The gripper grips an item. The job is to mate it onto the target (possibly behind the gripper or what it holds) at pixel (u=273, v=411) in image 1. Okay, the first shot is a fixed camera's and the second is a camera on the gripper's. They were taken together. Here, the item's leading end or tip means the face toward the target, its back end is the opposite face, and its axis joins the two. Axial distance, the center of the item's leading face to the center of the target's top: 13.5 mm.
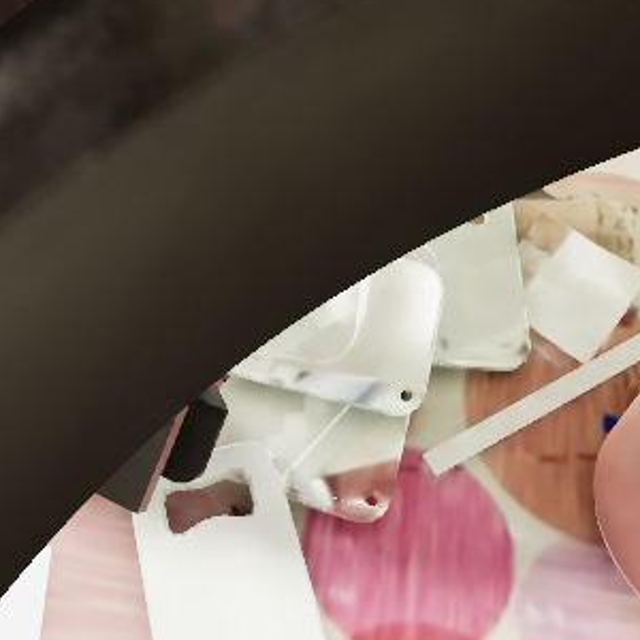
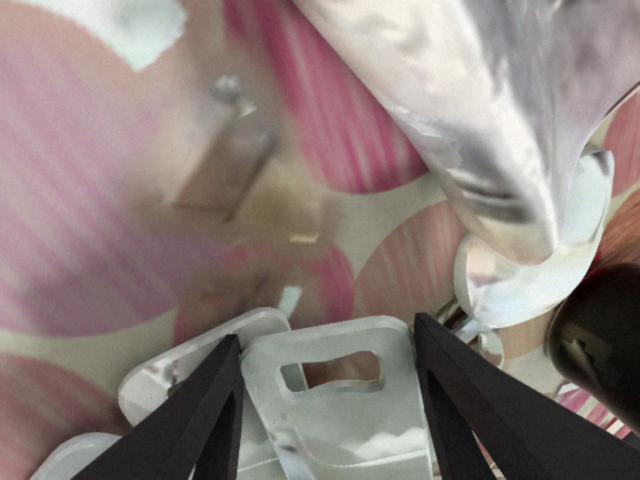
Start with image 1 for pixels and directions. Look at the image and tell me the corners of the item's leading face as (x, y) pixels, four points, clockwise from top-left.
(205, 220), (449, 269), (420, 422), (171, 359)
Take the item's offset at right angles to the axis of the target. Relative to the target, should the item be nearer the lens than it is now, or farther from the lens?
Nearer
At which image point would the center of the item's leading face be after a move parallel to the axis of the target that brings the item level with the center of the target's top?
(305, 336)
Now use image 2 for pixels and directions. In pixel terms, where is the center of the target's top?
(244, 434)
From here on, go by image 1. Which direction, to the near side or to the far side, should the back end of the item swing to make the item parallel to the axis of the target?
far side
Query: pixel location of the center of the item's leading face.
(306, 315)
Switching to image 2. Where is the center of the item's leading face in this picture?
(345, 420)
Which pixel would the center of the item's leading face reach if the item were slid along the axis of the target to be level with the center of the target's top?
(325, 390)
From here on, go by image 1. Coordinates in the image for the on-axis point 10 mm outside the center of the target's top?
(272, 397)
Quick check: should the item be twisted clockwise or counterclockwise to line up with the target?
clockwise
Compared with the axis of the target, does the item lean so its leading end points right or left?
right
